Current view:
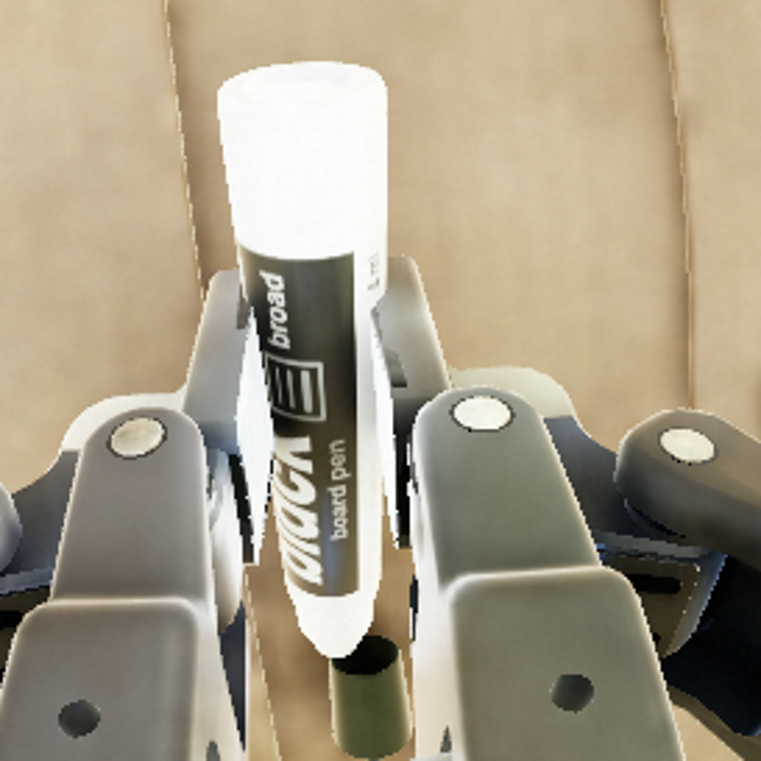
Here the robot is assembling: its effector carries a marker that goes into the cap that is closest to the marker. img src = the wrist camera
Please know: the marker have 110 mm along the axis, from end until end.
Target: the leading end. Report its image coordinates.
(336, 641)

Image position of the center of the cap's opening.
(364, 655)

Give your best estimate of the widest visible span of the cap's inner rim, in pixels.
69 px

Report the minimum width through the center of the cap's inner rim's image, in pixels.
39 px

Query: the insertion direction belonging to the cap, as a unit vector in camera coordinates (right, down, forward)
[0.13, 0.96, 0.25]

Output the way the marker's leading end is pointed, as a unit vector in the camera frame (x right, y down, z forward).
[0.07, 0.77, 0.63]

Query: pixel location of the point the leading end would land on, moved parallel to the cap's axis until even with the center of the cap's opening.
(339, 667)

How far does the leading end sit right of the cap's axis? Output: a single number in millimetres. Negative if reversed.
-5.5

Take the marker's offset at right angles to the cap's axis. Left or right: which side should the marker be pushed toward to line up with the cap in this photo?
right

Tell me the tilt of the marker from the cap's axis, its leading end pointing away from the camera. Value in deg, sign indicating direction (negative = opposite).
+25

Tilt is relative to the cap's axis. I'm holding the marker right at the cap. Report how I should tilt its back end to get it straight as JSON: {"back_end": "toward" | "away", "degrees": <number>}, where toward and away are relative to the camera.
{"back_end": "away", "degrees": 25}

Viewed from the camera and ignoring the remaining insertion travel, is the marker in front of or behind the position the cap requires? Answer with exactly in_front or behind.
in_front

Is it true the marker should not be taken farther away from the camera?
No

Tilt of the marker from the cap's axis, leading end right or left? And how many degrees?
left, 3°

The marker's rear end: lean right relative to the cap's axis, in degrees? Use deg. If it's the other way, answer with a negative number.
+3
